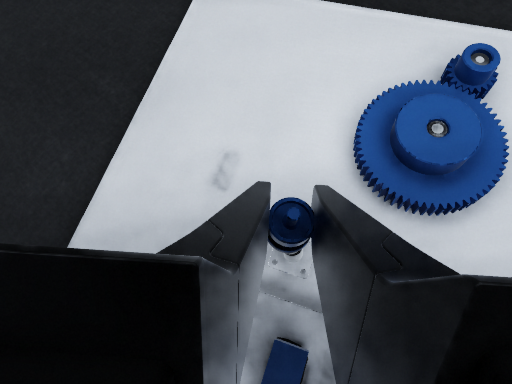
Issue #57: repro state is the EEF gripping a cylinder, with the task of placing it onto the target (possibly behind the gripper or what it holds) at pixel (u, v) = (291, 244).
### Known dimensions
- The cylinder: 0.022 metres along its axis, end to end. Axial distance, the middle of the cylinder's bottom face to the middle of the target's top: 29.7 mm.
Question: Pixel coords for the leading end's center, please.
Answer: [287, 230]
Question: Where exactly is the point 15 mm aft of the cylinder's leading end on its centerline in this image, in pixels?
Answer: [291, 219]
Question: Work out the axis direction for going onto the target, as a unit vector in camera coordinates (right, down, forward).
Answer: [0.12, 0.35, 0.93]
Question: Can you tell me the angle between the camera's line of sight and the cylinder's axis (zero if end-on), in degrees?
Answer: 12
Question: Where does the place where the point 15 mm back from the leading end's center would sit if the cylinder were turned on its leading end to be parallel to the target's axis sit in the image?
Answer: [285, 216]
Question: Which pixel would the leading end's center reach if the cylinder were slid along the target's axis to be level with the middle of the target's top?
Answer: [291, 249]
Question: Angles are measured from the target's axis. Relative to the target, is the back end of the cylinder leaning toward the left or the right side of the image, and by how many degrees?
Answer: Toward the right side, 6 degrees
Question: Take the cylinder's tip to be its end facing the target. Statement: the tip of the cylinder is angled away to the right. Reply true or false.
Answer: false
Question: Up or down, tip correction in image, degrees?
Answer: Down 3°
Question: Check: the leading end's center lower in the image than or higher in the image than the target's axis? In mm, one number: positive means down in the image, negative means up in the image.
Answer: 1.9
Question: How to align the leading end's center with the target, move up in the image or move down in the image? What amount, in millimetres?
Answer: 1.9 mm up
